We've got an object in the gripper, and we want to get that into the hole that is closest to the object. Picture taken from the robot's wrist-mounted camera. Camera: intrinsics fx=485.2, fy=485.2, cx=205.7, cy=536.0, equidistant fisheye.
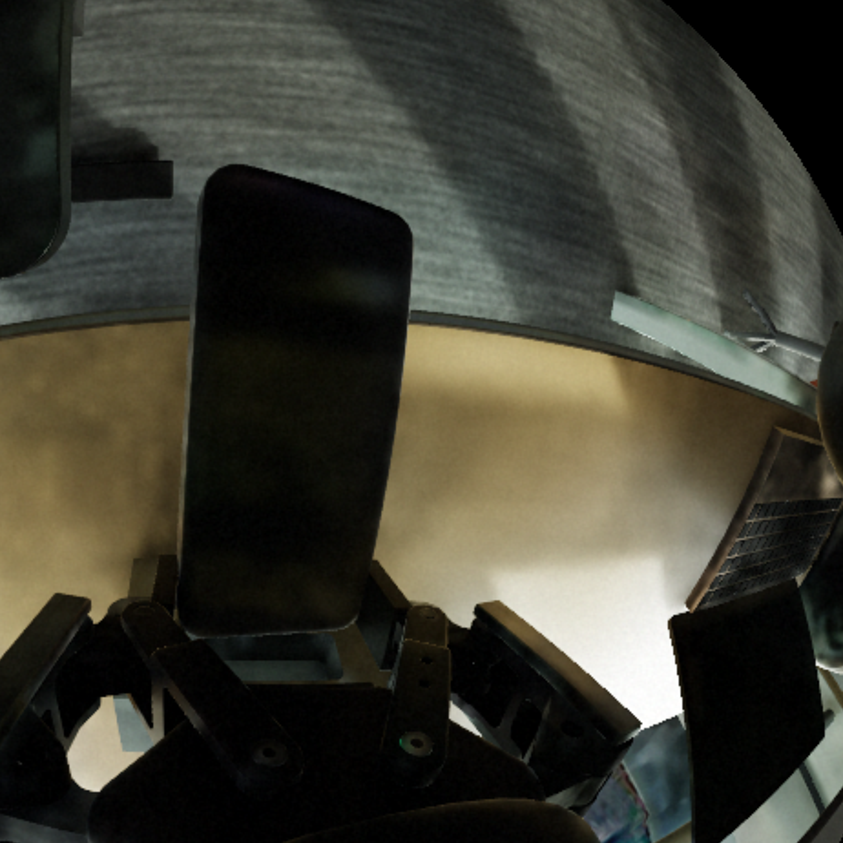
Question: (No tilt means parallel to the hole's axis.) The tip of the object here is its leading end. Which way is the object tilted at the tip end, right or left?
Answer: Right
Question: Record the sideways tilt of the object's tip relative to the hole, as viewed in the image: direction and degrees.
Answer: Right, 3°
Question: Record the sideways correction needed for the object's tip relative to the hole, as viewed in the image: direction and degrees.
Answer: Left, 3°
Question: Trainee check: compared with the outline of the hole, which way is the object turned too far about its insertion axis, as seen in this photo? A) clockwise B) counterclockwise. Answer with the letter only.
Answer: B
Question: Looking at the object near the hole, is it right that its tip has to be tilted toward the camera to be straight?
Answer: No
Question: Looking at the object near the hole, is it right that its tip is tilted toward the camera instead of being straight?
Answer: Yes
